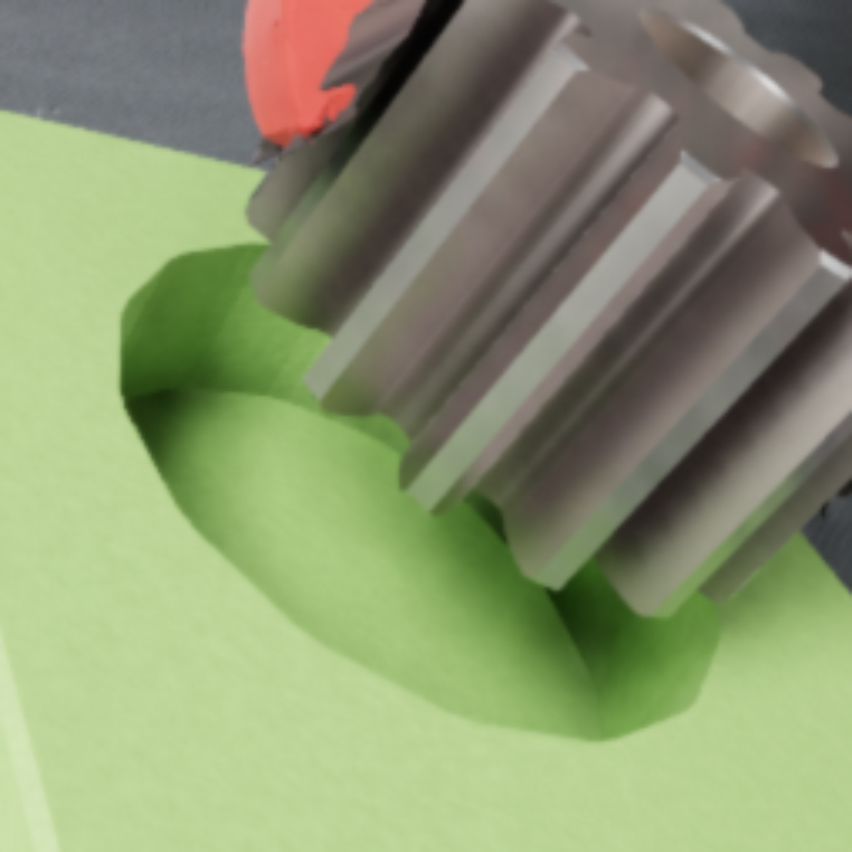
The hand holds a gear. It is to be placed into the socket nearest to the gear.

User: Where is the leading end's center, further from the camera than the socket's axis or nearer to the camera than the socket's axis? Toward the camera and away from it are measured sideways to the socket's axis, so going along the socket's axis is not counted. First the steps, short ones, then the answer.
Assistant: Leading end at (504, 365), socket at (431, 454)
Gap along the axis ≈ 7.7 mm
Pushed straight in, it lands at (449, 447)
Its miss has a component of 16.0 px further from the camera
Scale that way ≈ 7.08 px/mm
Offset = 16.0 / 7.08 = 2.3 mm
Answer: Further
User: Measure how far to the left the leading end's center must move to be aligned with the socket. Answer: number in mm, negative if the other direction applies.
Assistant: 0.8
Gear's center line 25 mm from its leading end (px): (732, 92)
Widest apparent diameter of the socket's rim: 695 px
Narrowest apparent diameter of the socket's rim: 357 px
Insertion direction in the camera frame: [-0.49, 0.80, 0.35]
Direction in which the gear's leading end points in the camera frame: [-0.56, 0.74, 0.37]
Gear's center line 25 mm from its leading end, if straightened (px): (702, 70)
